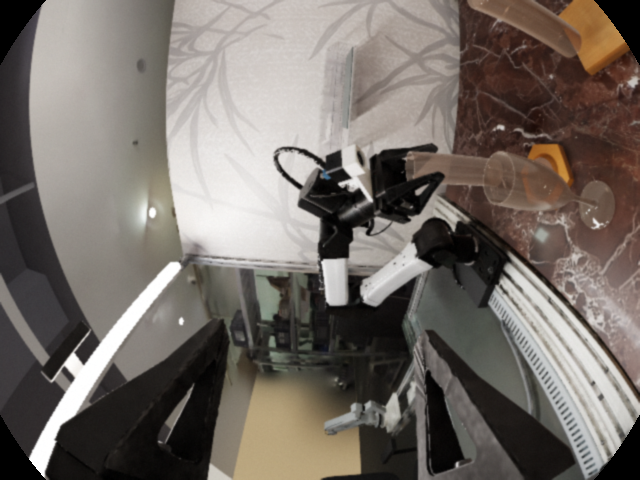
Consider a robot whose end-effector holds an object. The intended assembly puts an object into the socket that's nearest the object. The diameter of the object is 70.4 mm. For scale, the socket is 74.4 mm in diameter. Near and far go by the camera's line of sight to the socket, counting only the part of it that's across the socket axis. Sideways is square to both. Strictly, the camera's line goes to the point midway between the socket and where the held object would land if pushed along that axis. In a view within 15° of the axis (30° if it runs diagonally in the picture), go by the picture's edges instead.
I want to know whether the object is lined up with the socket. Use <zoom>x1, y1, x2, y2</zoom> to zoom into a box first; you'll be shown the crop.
<zoom>420, 40, 620, 240</zoom>
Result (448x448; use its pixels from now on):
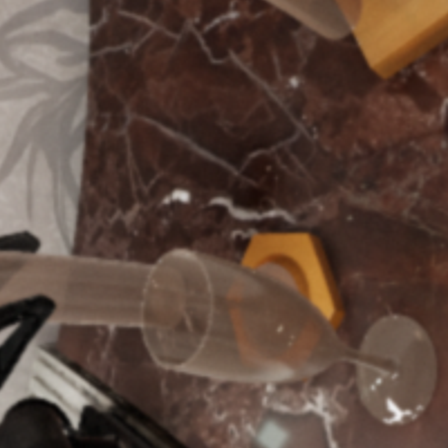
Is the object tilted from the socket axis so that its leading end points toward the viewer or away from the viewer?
Toward
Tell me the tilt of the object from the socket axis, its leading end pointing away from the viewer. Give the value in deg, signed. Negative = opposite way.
-2
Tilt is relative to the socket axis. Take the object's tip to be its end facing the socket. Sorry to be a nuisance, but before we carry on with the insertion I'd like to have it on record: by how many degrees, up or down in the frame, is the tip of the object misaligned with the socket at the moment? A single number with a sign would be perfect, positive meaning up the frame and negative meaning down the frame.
+5°
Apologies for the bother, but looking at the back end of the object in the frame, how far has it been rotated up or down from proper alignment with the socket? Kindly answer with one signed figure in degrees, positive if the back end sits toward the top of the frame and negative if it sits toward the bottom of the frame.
-5°
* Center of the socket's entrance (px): [275, 302]
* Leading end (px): [270, 310]
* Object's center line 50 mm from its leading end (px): [225, 304]
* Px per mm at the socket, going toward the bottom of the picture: 1.3
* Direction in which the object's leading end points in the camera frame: [1.00, -0.02, -0.08]
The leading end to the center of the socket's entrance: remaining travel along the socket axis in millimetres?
Unclear from this far: roughly 0 to 32 mm. A closer look would help.
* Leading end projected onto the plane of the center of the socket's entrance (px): [274, 311]
